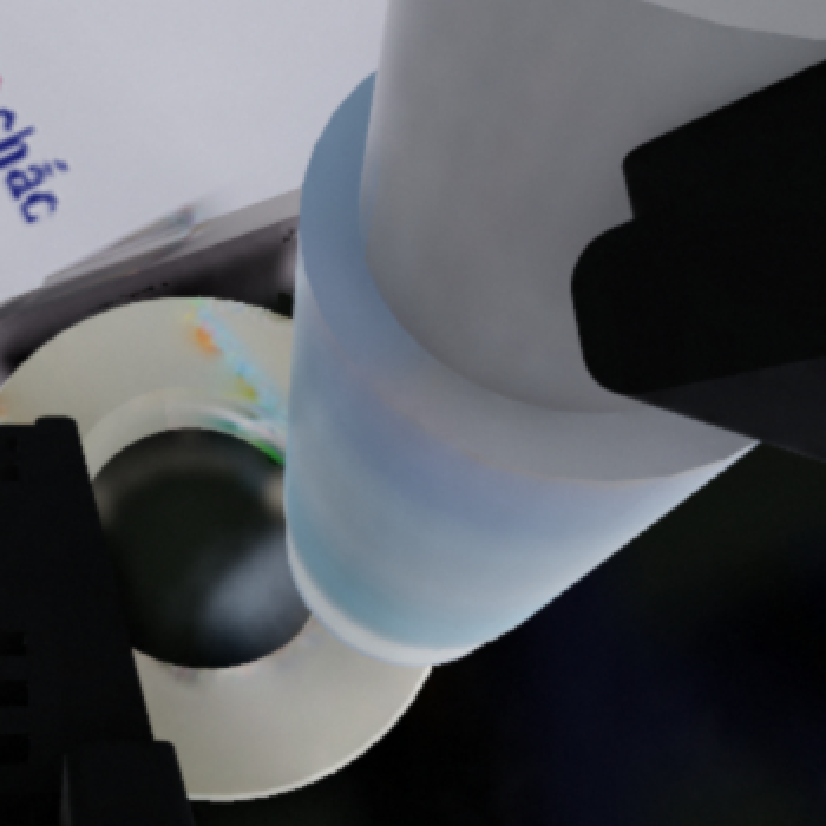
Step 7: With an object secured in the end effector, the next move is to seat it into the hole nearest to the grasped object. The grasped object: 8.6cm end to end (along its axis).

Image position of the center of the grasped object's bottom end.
[402, 541]
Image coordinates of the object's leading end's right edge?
[522, 537]
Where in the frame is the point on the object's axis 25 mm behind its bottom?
[438, 467]
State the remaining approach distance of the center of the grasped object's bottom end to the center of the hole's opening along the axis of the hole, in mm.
Hard to tell when looking along the axis: about 2 to 14 mm. A side view would help.
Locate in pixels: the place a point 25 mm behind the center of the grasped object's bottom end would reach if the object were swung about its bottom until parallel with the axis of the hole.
[464, 478]
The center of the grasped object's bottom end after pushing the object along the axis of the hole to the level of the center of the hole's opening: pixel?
[394, 549]
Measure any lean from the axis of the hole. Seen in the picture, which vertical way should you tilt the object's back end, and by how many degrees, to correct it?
Down, 2°
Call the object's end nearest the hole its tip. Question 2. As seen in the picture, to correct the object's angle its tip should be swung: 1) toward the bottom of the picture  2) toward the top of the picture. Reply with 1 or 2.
2
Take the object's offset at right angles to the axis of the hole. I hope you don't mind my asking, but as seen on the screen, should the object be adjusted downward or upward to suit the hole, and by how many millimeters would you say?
Upward, 3.0 mm
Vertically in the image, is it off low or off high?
Low
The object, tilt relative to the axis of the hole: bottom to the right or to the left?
Right
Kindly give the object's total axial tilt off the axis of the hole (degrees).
4
